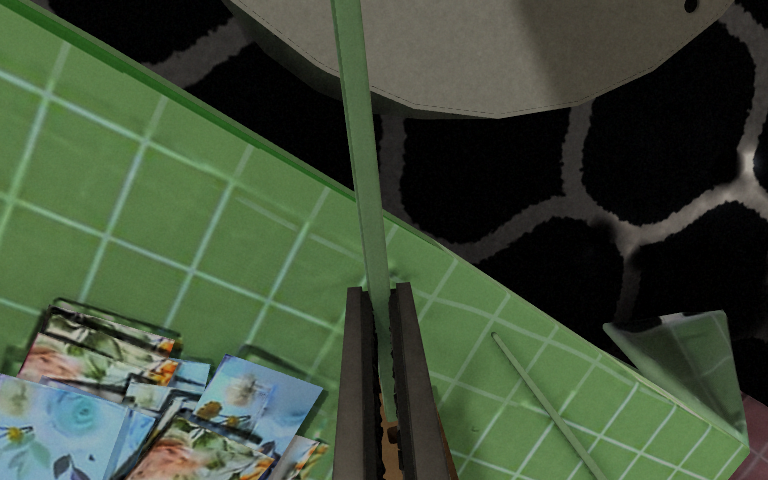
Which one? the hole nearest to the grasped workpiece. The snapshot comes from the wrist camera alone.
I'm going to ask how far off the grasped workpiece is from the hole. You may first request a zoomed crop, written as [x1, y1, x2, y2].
[350, 360, 460, 470]
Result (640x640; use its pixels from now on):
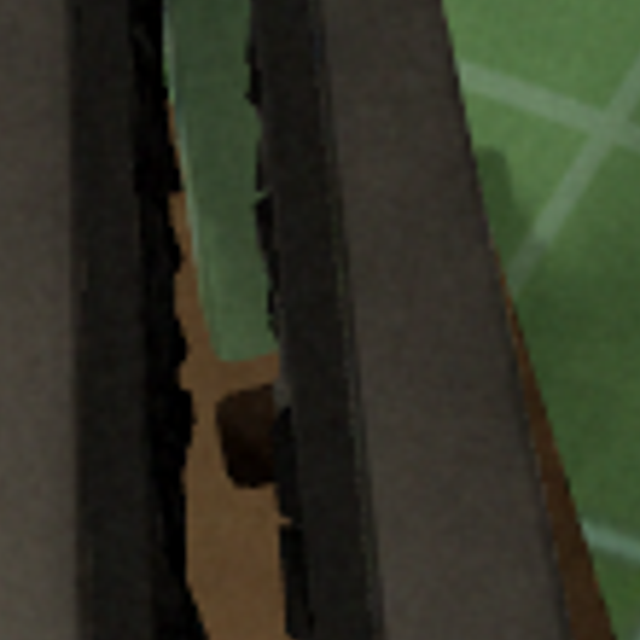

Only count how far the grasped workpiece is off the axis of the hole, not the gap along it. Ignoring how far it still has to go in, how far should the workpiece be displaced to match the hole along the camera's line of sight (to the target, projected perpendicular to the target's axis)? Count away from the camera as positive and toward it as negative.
+2.8 mm

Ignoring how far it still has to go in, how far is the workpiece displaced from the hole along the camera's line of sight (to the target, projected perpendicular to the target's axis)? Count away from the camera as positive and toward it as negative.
-2.8 mm

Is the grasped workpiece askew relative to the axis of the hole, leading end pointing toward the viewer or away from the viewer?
Toward

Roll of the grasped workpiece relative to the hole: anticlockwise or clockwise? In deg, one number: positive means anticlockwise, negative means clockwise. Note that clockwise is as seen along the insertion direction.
2

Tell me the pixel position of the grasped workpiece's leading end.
[253, 320]

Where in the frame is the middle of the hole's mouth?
[270, 433]

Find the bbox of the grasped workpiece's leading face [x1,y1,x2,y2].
[197, 267, 310, 374]

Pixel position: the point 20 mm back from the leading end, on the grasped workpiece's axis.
[238, 191]

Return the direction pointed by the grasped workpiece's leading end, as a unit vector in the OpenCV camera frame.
[0.06, 0.71, 0.70]

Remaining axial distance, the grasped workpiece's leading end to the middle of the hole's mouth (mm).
31.2 mm

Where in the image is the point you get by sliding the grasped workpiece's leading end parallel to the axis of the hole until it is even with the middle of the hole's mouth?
[266, 469]

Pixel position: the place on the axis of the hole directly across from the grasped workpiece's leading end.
[258, 280]
